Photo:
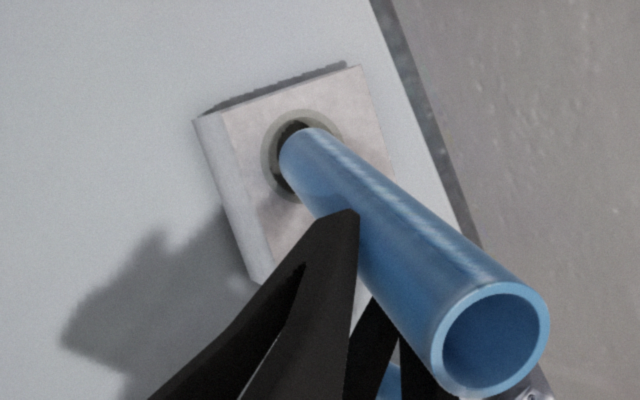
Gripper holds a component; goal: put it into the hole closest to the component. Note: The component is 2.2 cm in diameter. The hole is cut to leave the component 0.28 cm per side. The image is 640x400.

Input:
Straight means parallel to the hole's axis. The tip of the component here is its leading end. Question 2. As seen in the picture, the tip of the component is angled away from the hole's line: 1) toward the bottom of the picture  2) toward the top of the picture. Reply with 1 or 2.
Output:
2

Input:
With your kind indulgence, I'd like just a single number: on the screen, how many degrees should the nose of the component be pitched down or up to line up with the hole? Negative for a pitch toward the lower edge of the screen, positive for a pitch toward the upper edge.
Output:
-15.3°

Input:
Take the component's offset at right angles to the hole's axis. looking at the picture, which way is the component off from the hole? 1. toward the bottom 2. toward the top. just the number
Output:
1

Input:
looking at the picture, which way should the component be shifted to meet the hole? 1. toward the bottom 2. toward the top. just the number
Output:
2

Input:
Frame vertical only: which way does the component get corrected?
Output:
Toward the top

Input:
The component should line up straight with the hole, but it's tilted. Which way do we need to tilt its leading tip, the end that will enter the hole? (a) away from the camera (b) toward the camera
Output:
b

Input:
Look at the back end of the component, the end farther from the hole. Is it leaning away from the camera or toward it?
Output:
Toward it

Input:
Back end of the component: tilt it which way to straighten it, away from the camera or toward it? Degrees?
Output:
Away from the camera, 10.7°
